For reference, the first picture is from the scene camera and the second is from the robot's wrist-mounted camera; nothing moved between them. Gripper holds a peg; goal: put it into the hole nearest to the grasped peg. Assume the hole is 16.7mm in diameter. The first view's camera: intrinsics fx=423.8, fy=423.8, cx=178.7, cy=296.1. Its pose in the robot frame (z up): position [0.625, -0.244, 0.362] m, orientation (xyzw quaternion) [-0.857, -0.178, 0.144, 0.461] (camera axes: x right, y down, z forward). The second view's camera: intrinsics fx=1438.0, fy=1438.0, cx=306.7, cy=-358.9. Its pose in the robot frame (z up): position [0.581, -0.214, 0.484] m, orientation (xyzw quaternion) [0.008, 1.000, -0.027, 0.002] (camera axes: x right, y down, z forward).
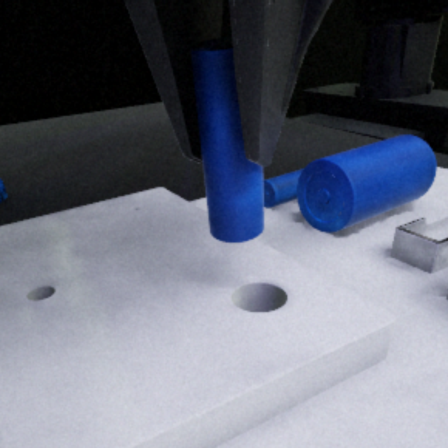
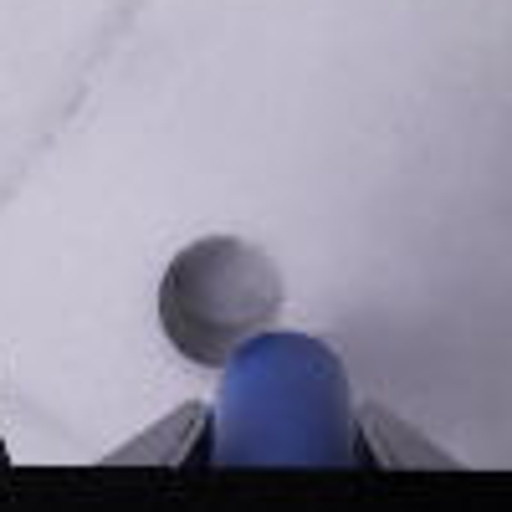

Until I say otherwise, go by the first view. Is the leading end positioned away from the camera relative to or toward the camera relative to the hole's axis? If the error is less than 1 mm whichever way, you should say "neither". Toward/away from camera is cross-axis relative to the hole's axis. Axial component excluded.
away

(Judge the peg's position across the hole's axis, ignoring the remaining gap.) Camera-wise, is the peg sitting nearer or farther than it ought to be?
farther

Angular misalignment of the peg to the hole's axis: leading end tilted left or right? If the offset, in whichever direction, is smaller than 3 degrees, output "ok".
ok

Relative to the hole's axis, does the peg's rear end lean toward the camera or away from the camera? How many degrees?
toward, 5 degrees

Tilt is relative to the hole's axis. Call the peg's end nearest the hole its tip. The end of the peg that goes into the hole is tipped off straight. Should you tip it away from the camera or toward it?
toward
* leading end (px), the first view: (236, 230)
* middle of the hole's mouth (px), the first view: (258, 296)
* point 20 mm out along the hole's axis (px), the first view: (259, 236)
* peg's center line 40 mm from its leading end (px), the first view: (227, 83)
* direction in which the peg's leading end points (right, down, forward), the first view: [0.13, 0.79, 0.60]
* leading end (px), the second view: (283, 400)
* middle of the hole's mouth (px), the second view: (223, 302)
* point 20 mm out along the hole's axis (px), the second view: (213, 371)
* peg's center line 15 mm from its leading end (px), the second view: (281, 452)
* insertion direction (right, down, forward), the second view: [0.00, 0.05, 1.00]
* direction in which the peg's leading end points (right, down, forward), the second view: [-0.01, 0.15, 0.99]
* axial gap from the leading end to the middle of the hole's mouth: 19.5 mm
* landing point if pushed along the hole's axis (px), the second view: (286, 330)
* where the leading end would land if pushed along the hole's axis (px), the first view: (237, 286)

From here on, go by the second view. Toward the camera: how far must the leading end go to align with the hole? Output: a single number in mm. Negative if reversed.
2.7
